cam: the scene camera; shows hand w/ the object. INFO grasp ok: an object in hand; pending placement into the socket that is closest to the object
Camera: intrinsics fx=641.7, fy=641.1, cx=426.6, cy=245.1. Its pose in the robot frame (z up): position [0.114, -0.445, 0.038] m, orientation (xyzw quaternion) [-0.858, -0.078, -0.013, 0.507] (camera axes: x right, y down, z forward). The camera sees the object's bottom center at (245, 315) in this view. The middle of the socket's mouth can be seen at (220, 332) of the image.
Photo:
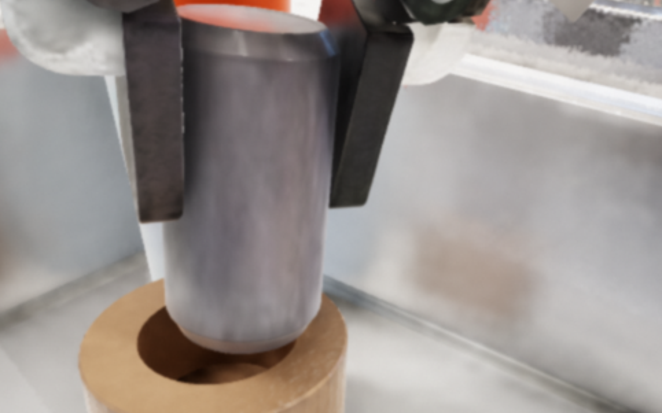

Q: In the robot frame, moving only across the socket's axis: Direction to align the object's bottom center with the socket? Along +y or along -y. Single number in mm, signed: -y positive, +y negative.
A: 3.7

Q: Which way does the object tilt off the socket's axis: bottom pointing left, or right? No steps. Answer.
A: left

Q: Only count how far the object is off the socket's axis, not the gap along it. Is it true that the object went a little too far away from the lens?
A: Yes

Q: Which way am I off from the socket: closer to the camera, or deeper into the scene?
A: Deeper into the scene.

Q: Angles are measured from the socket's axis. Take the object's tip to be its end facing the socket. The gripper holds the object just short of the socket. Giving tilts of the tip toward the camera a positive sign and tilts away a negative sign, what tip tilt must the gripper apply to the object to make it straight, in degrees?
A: -2°

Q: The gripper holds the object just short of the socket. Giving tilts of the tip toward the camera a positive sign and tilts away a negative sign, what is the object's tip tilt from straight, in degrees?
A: +2°

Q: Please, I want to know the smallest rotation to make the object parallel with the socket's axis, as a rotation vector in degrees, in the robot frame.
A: [3, -2, 0]

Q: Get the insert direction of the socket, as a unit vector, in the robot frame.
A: [0.00, 0.00, -1.00]

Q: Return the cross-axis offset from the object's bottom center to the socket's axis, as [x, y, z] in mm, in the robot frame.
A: [-3.4, -3.7, 0.0]
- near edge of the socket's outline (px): (221, 383)
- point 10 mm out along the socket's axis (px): (217, 287)
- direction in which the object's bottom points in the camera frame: [-0.15, 0.88, 0.44]
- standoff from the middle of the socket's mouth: 1.9 mm
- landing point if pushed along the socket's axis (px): (245, 323)
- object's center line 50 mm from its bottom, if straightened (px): (233, 47)
